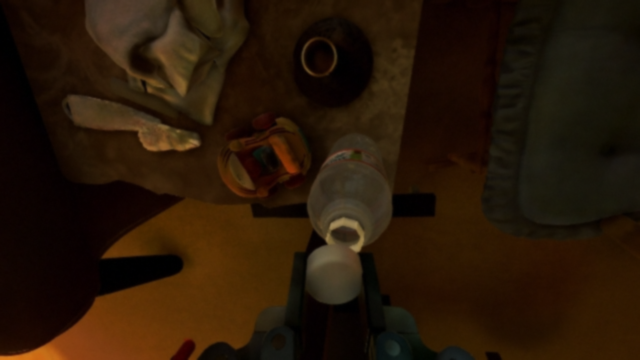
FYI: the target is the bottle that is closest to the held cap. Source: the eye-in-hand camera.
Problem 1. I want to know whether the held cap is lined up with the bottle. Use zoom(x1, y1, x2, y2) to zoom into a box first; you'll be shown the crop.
zoom(290, 190, 410, 310)
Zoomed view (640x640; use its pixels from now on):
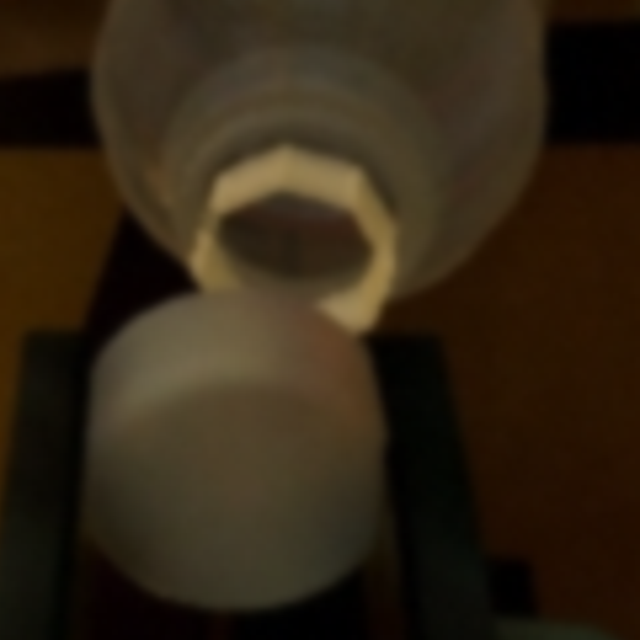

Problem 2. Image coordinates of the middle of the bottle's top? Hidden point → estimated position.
(291, 268)

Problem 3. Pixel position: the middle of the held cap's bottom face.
(233, 413)

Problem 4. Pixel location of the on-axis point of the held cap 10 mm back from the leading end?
(237, 492)

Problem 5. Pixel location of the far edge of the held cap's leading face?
(217, 529)

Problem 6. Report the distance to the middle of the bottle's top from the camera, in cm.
15.5 cm

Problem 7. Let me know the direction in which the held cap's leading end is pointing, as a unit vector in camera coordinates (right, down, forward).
[0.02, -0.37, 0.93]

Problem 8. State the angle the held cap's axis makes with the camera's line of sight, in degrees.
40.4

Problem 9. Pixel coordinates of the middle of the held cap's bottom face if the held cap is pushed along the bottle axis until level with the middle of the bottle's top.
(260, 255)

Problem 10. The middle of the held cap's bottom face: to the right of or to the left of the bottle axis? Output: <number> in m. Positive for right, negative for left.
-0.004

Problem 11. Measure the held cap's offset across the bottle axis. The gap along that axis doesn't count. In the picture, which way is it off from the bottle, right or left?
left

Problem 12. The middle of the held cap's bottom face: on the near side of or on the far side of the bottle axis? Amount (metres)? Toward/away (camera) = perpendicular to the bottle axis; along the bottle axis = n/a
0.001 m to the near side

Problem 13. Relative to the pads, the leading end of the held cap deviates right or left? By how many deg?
0.8 deg left

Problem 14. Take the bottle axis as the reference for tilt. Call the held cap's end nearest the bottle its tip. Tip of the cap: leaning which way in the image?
Left

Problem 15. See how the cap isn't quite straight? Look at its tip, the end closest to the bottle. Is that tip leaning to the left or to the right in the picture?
Left

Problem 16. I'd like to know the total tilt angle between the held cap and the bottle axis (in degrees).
8.3
